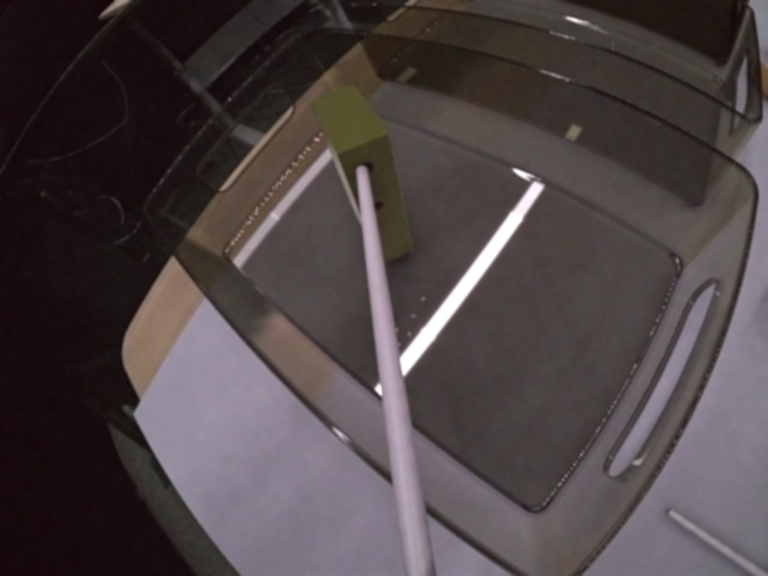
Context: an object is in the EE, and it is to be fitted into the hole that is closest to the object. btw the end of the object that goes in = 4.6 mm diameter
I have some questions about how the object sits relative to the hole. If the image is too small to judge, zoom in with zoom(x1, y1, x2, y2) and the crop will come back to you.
zoom(300, 130, 400, 230)
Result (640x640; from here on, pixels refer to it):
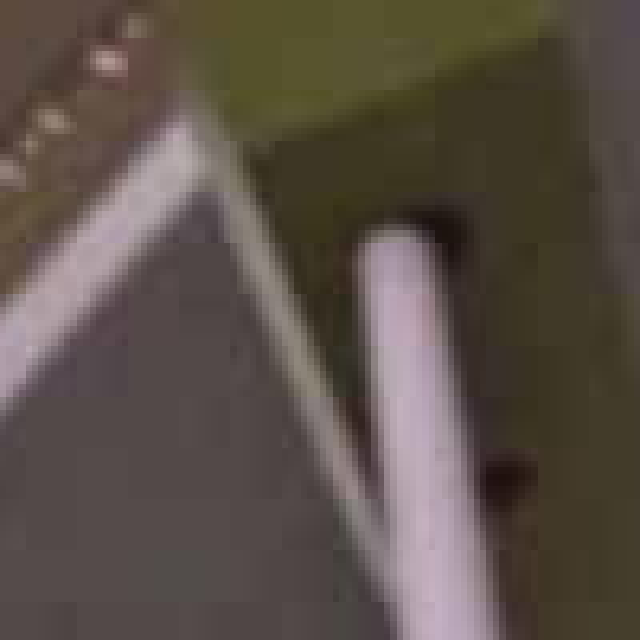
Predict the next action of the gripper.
Tilt the object's tail end 12° right and 10° farther from the camera, pivoting on its leading end. Shift the object 1.2 mm right and 2.7 mm farther from the camera. Then slide it straight in.
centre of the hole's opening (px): (421, 251)
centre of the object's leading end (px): (395, 249)
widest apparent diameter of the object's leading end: 75 px
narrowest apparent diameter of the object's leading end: 58 px
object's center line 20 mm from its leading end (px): (428, 486)
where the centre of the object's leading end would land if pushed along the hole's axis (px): (386, 233)
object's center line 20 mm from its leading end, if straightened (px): (528, 492)
